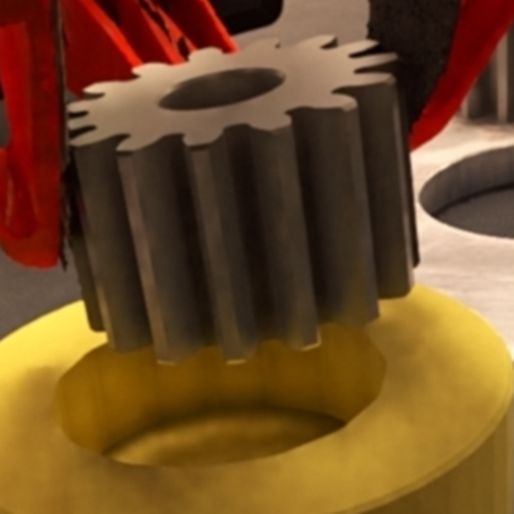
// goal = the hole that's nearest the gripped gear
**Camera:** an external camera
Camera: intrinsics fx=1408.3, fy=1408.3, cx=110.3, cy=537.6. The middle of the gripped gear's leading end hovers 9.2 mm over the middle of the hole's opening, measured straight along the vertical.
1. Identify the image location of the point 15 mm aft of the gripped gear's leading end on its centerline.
x=233, y=177
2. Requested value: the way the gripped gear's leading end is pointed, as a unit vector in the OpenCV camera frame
[0.20, 0.83, 0.52]
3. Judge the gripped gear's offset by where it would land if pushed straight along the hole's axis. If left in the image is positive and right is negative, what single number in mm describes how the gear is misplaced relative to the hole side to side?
-5.7 mm
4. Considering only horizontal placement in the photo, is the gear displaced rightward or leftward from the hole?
It's displaced rightward.
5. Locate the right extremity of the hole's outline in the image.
x=385, y=359
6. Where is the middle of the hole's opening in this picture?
x=215, y=380
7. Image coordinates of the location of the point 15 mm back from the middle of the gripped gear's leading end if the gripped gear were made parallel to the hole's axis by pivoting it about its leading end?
x=239, y=176
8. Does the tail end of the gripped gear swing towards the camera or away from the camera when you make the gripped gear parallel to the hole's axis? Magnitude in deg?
1.2 deg towards
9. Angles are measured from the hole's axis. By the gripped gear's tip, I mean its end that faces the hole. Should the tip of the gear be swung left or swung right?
It should be swung left.
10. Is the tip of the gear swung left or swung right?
It's swung right.
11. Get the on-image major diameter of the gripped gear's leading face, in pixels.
333
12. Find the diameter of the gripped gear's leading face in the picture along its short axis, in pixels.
129
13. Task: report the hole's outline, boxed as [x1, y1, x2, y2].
[51, 307, 386, 466]
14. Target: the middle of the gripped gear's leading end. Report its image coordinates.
x=251, y=290
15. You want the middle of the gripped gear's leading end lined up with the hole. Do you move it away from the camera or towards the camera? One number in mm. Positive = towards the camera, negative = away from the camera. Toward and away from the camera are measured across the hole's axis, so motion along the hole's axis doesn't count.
+5.6
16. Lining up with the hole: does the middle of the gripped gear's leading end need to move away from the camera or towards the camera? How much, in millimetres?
5.6 mm towards
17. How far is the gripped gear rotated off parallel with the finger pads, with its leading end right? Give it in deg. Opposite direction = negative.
+0.1
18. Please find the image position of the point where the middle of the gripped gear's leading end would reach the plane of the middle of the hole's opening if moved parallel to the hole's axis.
x=257, y=355
